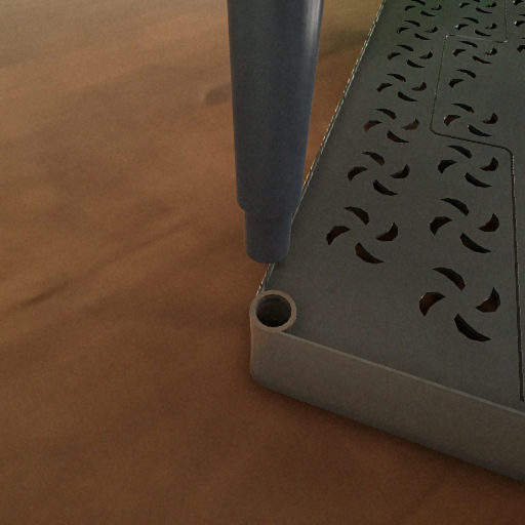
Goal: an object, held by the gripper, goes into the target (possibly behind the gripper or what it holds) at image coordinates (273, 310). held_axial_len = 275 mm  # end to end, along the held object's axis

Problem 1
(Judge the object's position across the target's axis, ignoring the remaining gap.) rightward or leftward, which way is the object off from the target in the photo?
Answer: leftward
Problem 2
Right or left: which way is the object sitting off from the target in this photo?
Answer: left
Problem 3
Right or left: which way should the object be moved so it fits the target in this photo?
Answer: right
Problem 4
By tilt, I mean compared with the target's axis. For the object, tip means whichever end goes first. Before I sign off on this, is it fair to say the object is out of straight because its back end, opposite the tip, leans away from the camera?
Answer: Yes
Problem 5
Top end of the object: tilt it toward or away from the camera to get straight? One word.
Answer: toward
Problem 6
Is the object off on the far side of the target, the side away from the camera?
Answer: Yes
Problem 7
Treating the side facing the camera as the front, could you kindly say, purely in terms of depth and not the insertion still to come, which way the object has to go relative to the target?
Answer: Toward the front
